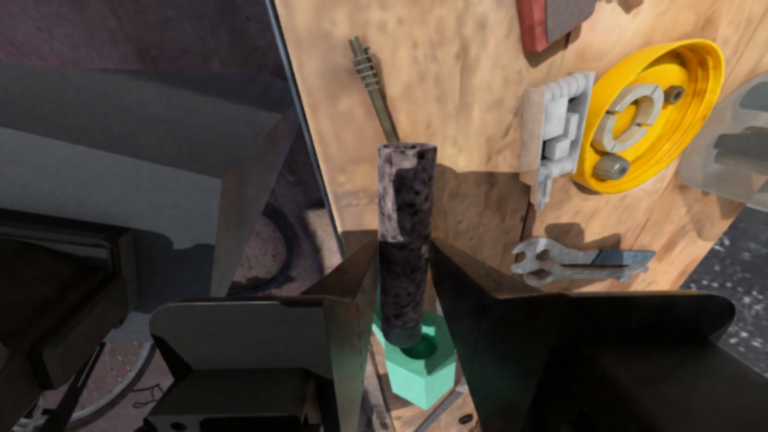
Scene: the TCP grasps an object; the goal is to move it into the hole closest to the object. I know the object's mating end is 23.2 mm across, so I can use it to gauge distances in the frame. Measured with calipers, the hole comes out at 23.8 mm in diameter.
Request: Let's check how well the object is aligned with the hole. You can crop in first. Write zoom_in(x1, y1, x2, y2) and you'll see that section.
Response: zoom_in(280, 180, 510, 410)
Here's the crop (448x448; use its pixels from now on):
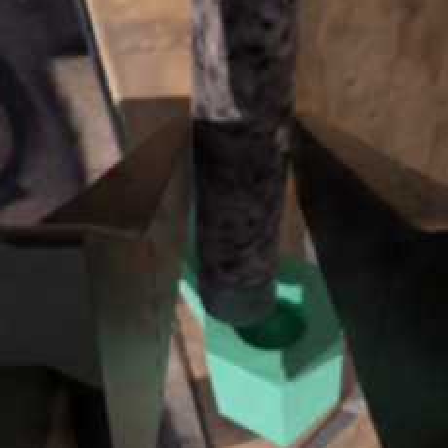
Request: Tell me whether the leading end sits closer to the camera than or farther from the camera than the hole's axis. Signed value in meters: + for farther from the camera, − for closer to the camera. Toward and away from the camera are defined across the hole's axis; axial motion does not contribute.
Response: 0.0033
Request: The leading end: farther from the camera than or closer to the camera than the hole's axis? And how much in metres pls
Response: farther, 0.0033 m
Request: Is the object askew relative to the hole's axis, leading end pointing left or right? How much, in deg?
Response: left, 6°
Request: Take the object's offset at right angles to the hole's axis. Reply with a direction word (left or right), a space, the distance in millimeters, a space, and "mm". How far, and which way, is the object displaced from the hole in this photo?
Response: left 8.3 mm
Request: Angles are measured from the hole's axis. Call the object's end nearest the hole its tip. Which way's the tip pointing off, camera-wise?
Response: Toward the camera.
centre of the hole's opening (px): (267, 305)
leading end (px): (236, 293)
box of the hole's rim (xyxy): [226, 267, 310, 350]
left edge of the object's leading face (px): (197, 293)
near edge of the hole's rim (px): (273, 350)
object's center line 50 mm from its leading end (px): (240, 145)
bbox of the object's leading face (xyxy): [197, 262, 276, 329]
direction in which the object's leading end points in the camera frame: [0.01, 0.91, 0.41]
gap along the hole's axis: 0.0023 m
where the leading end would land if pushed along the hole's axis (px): (237, 297)
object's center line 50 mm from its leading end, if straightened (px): (218, 167)
